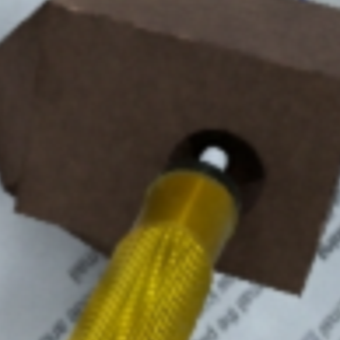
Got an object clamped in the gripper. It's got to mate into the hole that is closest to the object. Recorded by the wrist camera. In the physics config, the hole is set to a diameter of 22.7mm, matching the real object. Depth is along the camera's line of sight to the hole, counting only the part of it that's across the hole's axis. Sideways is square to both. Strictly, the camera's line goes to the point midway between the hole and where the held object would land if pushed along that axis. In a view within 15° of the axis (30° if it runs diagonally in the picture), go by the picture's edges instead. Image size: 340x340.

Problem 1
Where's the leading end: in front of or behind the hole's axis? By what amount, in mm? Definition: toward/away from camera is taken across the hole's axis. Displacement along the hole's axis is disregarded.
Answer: in front, 8.5 mm

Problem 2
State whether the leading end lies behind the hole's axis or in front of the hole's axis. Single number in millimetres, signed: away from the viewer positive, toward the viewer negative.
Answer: -8.5

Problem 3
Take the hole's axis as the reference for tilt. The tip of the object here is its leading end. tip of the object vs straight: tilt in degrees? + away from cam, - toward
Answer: -6°

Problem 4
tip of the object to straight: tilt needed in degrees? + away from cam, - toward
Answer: +6°

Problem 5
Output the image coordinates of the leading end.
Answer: (214, 158)

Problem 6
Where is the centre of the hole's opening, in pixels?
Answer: (214, 176)

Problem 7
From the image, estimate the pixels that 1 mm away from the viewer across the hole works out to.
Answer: 4.1

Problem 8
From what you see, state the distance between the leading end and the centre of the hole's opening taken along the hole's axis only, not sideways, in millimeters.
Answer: 9.8 mm

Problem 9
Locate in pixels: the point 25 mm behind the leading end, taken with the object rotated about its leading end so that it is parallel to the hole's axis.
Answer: (188, 203)

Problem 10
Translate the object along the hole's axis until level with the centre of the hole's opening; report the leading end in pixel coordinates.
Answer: (224, 142)
